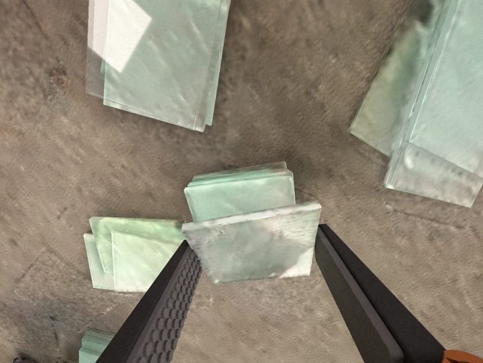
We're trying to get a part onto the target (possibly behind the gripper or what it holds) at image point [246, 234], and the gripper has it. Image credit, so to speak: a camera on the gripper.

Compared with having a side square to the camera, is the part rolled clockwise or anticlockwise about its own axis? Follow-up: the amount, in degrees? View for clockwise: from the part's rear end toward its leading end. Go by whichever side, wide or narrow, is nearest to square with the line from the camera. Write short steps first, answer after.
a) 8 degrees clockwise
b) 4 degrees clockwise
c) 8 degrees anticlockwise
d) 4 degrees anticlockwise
Across its leading end, its midline runs from (199, 254) to (312, 242)
Square to the camera, that would run from (198, 253) to (312, 244)
So it's rolled about 4° anticlockwise
So: d

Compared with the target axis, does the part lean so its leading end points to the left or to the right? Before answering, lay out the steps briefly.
Leading end at (254, 248)
10 mm back along its center line: (256, 265)
If it were straight, that would be at (255, 261)
The difference has a component of 0.8 px to the right
At about 1.92 px/mm, that's 0.8 / 1.92 = 0.4 mm
Its rear end leans asin(0.4 / 10) = 2° that way, so its leading end points to the left
So: Left

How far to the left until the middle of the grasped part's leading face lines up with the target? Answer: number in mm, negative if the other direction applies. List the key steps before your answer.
Leading end at (254, 248), target at (246, 234)
Gap along the axis ≈ 13.5 mm
Pushed straight on, it lands at (254, 234)
Its miss has a component of 7.6 px to the right
Scale that way ≈ 1.6 px/mm
Offset = 7.6 / 1.6 = 4.7 mm
So: 4.7

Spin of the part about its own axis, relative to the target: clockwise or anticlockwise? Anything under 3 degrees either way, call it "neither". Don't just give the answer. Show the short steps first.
Across its leading end, its midline runs from (199, 254) to (312, 242)
Matched to the target, that would run from (199, 255) to (312, 242)
So it's rolled about 1° clockwise
So: neither

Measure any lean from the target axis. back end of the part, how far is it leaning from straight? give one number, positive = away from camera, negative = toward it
+20°

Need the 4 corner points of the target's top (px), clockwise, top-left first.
(183, 190), (292, 174), (300, 272), (209, 281)

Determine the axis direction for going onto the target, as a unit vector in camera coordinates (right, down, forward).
[0.02, -0.36, 0.93]

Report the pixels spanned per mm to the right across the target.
1.6

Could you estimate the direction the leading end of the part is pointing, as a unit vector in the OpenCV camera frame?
[-0.03, -0.66, 0.75]
